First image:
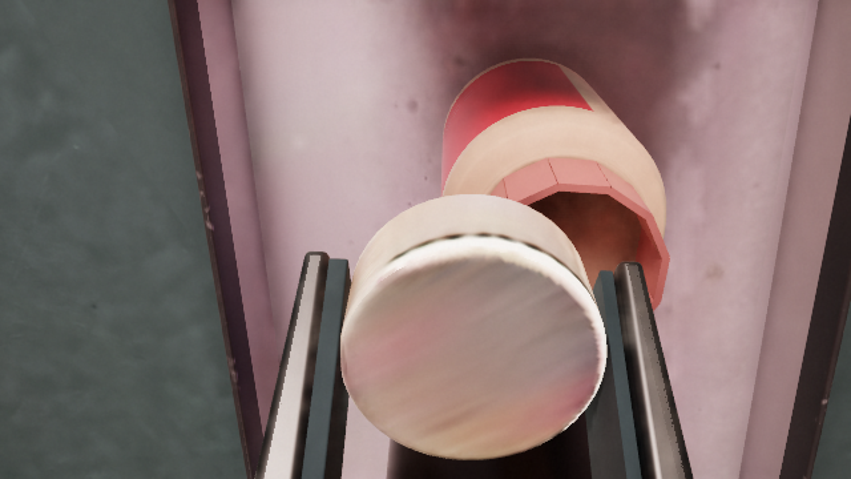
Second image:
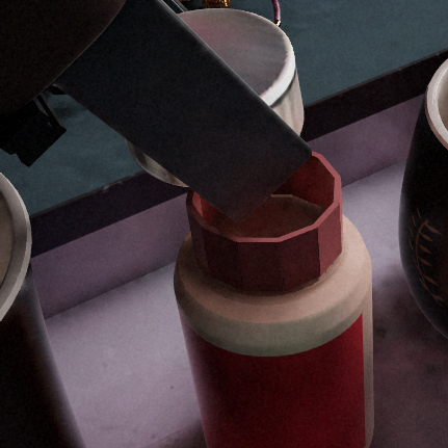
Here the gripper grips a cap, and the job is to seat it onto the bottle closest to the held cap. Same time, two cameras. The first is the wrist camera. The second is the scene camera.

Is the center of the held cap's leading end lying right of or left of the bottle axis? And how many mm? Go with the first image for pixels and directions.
18.6 mm left
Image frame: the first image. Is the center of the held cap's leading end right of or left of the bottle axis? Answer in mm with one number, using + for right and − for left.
-18.6
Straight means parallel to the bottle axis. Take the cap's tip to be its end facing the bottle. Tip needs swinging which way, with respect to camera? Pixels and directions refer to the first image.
Away from the camera.
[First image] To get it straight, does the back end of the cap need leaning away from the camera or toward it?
Toward the camera
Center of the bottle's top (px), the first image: [571, 274]
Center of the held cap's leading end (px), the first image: [468, 297]
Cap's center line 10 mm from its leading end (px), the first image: [470, 331]
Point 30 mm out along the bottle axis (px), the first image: [603, 367]
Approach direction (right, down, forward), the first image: [0.03, -0.40, 0.92]
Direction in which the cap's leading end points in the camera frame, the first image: [0.02, -0.48, 0.88]
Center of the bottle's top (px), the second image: [264, 190]
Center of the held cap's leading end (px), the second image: [216, 128]
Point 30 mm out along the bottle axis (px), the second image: [251, 78]
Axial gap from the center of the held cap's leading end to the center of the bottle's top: 6.0 mm
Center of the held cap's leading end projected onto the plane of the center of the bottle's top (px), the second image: [219, 148]
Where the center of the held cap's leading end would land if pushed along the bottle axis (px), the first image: [467, 281]
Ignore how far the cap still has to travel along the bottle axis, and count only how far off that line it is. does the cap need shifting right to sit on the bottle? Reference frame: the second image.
yes
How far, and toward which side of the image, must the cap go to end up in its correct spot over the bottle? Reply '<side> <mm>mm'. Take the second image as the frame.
right 8.9mm
